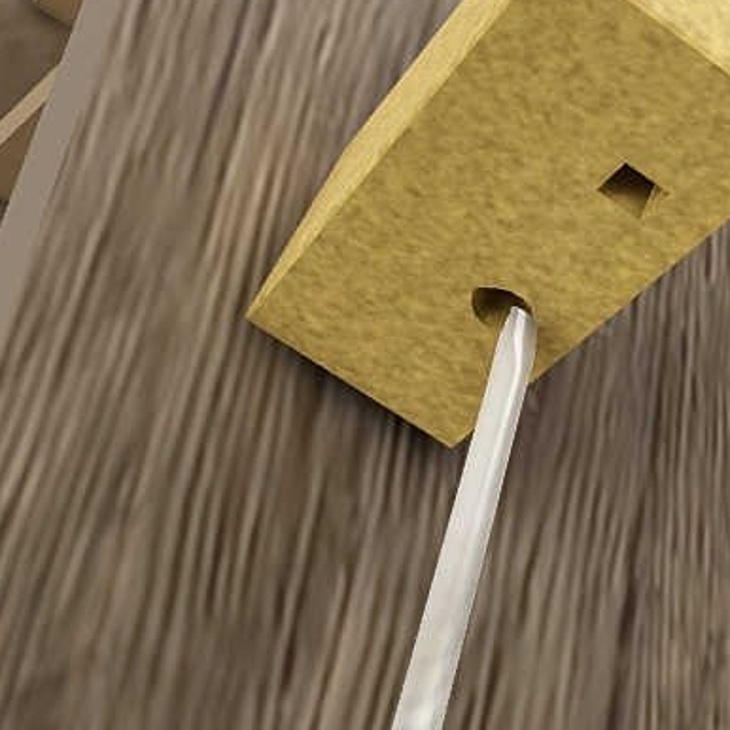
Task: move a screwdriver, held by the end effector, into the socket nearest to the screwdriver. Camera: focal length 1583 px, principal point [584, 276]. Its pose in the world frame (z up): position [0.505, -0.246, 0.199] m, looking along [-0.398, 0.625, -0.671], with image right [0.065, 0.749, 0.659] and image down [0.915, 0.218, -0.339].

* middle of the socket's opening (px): [502, 311]
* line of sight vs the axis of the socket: 52°
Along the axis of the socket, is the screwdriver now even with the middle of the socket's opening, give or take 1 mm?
yes
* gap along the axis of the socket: 0.8 mm
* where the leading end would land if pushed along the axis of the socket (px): [527, 311]
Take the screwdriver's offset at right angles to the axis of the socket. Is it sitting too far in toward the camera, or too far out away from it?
Too far in toward the camera
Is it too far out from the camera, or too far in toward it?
Too far in toward the camera, 2.2 mm.
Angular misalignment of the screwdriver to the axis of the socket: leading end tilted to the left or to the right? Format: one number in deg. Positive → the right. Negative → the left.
-6
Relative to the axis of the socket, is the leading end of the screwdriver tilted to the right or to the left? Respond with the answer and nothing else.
left
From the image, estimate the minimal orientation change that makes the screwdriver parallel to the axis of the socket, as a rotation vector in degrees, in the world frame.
[6, 11, -1]
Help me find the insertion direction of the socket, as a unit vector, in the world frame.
[-0.88, 0.47, 0.00]
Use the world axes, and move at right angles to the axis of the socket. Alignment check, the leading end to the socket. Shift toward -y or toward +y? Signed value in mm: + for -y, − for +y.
1.6
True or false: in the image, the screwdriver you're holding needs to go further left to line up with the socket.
True
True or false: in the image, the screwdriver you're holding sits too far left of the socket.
False
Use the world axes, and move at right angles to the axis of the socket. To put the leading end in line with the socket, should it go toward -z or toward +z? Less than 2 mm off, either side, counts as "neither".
-z
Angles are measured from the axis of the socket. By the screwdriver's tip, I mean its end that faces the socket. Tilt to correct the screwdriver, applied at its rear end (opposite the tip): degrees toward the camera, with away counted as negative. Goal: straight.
-11°
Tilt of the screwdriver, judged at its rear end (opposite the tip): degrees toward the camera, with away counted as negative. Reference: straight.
11°
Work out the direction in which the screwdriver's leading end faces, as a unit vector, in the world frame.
[-0.87, 0.45, -0.21]
